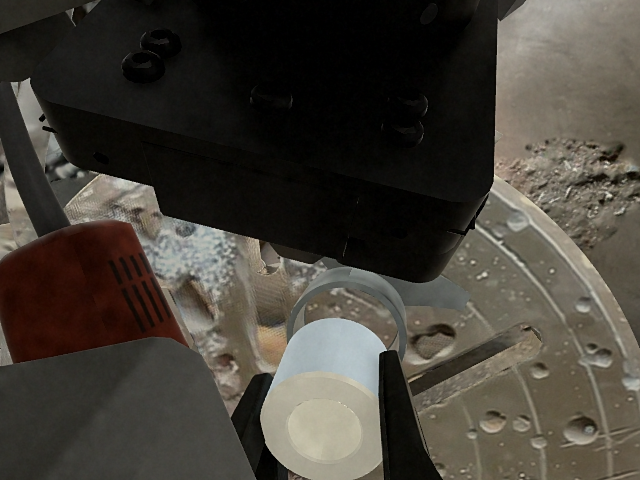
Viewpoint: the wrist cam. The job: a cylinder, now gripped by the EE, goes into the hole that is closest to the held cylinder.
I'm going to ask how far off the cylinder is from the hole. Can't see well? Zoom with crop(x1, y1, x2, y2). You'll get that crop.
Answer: crop(210, 210, 480, 480)
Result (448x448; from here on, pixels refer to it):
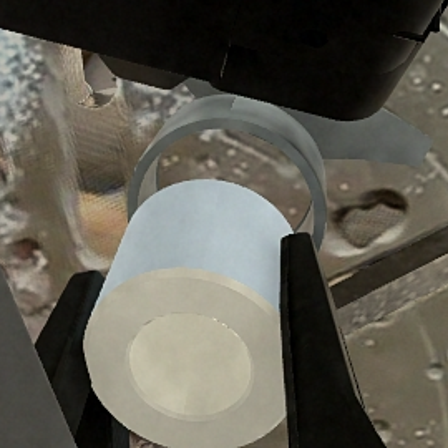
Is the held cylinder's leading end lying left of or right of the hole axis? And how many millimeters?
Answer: 0 mm
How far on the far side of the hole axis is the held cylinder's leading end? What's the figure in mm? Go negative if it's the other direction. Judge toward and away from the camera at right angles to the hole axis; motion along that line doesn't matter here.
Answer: +8
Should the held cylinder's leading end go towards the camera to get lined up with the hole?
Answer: yes
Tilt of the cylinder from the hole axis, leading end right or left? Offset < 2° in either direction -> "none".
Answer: left
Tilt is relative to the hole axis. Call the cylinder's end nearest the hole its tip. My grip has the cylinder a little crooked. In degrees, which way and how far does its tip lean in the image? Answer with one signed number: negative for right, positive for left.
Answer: 3°
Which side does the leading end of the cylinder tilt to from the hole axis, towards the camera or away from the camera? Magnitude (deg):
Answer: 7° towards
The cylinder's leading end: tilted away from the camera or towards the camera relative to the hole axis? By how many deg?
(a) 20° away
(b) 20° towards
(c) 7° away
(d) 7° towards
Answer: d
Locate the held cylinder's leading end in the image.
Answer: (211, 256)
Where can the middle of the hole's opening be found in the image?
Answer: (224, 214)
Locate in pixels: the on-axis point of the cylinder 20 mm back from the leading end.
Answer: (198, 319)
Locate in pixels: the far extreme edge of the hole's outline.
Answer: (201, 293)
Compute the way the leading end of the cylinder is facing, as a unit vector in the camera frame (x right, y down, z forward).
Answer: [0.14, -0.30, 0.94]
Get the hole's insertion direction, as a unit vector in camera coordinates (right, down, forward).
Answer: [0.16, -0.17, 0.97]
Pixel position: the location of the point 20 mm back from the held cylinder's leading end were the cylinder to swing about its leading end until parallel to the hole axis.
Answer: (196, 305)
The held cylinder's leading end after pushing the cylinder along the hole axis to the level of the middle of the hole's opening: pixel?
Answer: (213, 248)
